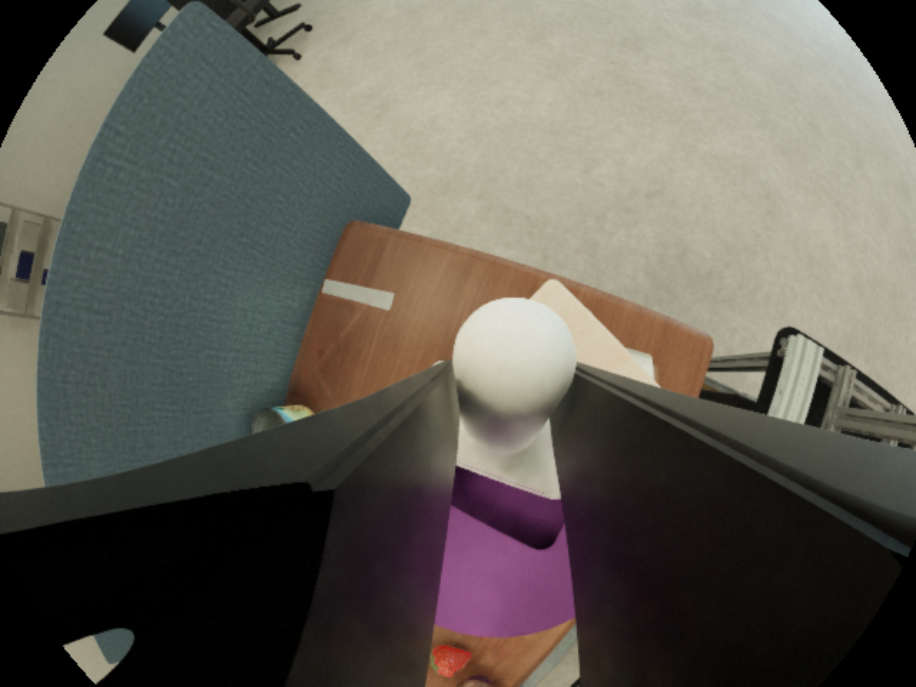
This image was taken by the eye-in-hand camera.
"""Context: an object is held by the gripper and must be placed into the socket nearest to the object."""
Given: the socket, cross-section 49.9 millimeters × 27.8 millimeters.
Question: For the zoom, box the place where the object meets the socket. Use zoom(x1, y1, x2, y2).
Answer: zoom(320, 210, 770, 660)
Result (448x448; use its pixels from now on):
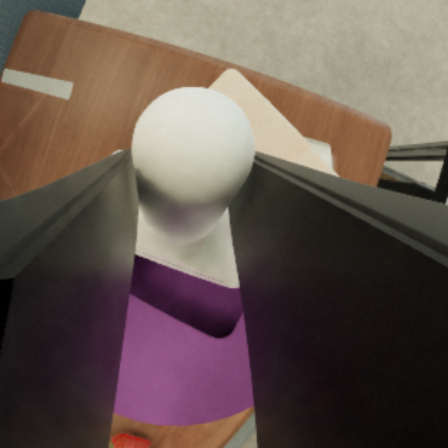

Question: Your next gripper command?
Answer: Swing the object's tail end 7° left and 12° away from the camera, pivoting on its leading end. Turn it 8° clockwise, as seen from its tail end. Shift the object 5.8 mm left and 8.1 mm towards the camera. Then slide it straight in.

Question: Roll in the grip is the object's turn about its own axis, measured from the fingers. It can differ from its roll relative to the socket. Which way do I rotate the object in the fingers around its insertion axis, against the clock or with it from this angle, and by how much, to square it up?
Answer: Against the clock, 21°

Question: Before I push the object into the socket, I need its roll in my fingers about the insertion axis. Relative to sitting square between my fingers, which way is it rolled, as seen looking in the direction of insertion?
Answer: Clockwise
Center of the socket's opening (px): (174, 267)
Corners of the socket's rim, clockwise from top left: (131, 200), (268, 259), (226, 343), (86, 267)
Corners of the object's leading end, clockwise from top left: (116, 154), (267, 206), (242, 292), (79, 231)
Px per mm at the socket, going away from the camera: 3.1
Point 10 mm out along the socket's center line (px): (169, 258)
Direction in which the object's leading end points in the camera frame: [0.04, 0.50, 0.87]
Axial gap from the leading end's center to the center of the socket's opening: 13.8 mm
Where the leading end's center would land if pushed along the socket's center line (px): (182, 237)
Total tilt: 14°
